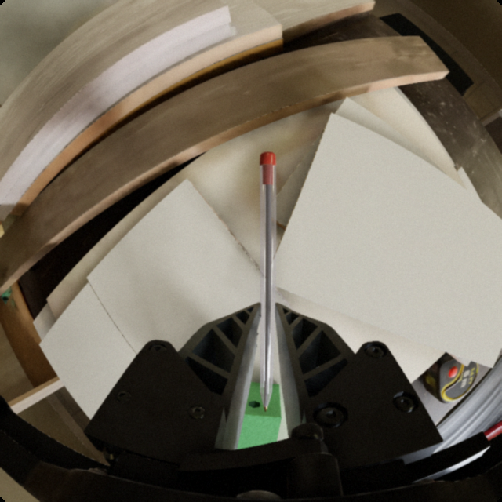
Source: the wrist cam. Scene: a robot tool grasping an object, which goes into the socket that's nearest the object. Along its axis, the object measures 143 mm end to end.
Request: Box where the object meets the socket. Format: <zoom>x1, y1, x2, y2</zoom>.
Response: <zoom>220, 340, 320, 440</zoom>
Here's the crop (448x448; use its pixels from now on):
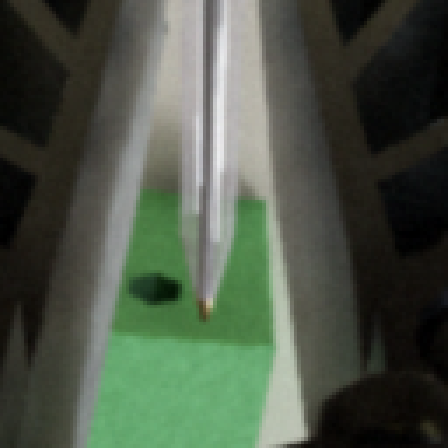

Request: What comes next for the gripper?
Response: Swing the object's back end 4° to the right and 12° away from the viewer, pivoting on its leading end. Move the object 8 mm to the left and 8 mm away from the viewer. Then slide it straight in.
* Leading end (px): (204, 321)
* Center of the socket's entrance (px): (155, 288)
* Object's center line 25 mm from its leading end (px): (208, 196)
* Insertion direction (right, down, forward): [-0.09, 1.00, -0.01]
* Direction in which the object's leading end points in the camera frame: [0.01, 0.98, 0.19]

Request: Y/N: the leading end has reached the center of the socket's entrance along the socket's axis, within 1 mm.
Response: Yes
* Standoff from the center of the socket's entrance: 1 mm
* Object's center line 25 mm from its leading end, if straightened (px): (225, 174)
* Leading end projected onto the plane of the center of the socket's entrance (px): (204, 325)
